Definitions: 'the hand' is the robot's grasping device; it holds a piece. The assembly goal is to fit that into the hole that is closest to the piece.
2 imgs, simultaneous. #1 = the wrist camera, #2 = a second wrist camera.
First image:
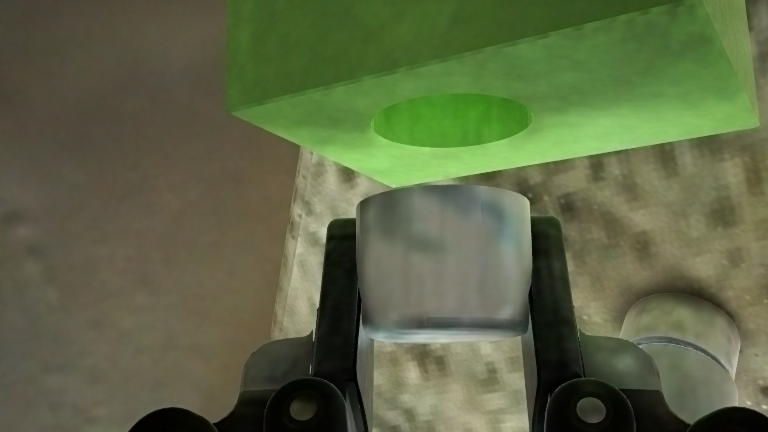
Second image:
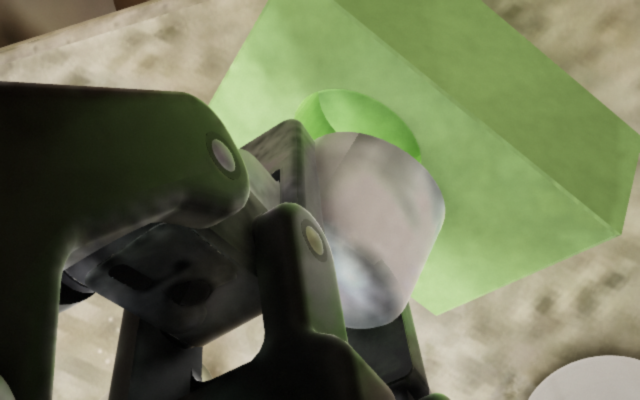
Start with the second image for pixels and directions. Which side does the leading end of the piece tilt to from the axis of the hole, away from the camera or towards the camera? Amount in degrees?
1° away

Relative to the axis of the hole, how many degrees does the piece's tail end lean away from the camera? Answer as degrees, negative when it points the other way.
-1

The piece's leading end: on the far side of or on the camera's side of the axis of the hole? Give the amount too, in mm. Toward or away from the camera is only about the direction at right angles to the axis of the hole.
14.7 mm to the camera's side

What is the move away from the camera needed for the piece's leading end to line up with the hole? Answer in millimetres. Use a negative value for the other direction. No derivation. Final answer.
+14.7

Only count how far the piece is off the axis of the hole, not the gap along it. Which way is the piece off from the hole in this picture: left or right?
right

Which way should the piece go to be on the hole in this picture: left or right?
left
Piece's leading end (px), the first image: (442,207)
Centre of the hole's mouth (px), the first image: (451,123)
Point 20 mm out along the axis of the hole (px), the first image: (455,219)
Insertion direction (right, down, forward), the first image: [-0.02, -0.97, 0.23]
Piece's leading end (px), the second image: (369,193)
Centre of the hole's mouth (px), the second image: (355,145)
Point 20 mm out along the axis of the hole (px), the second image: (318,205)
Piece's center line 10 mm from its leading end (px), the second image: (349,229)
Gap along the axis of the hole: 21.6 mm
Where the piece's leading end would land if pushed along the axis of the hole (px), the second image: (408,124)
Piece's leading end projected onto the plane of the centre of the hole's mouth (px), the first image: (438,93)

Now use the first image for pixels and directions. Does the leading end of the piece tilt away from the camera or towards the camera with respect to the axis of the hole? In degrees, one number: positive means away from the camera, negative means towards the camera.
0
